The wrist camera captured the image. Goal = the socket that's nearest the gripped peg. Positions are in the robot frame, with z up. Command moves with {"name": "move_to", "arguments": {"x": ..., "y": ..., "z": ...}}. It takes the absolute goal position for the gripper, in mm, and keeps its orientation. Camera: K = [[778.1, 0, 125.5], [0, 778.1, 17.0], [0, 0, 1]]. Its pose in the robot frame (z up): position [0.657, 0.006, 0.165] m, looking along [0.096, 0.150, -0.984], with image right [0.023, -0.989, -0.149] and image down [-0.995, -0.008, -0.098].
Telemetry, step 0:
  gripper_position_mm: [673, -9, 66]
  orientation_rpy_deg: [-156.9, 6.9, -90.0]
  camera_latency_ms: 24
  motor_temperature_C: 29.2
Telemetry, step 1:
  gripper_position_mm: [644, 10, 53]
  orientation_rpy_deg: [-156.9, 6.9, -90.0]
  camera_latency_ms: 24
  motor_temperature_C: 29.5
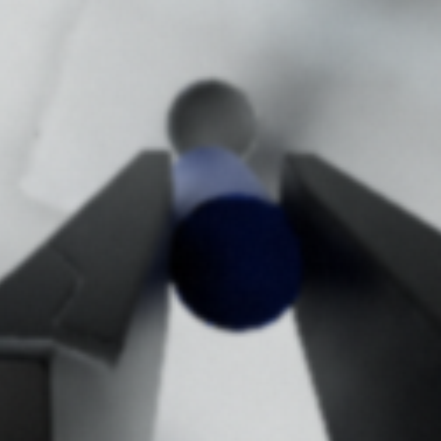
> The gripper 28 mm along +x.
{"name": "move_to", "arguments": {"x": 672, "y": 10, "z": 53}}
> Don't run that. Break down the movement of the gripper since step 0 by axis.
[-29, 19, -13]
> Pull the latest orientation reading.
[-156.9, 6.9, -90.0]
